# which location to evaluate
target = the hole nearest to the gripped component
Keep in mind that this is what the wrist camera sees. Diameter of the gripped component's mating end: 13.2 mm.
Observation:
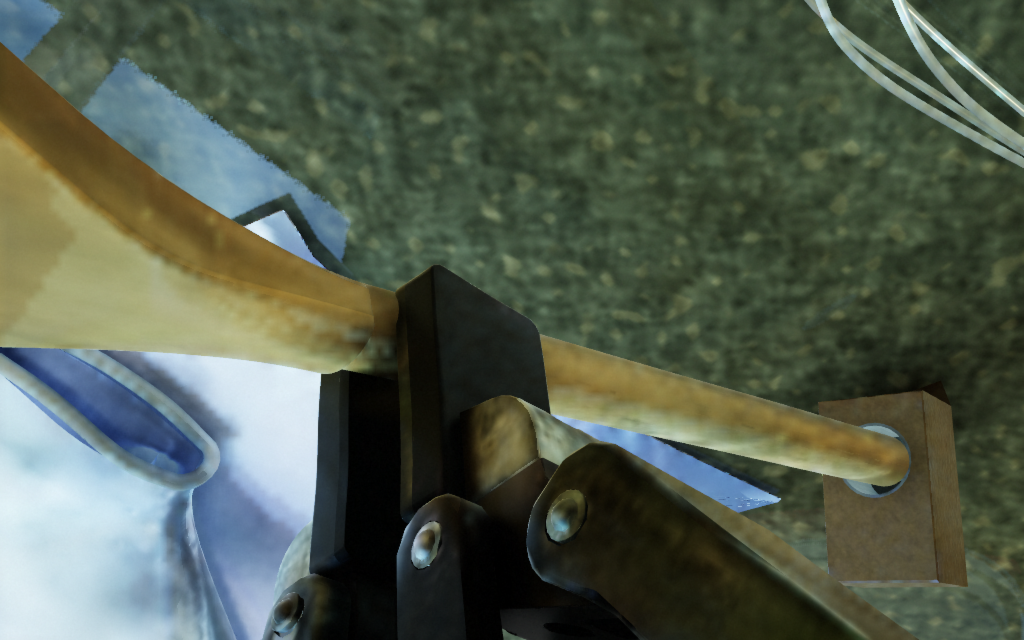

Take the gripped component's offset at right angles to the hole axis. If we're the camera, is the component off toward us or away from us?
toward us
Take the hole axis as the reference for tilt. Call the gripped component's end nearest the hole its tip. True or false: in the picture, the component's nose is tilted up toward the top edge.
True
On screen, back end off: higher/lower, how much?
Lower, 2°
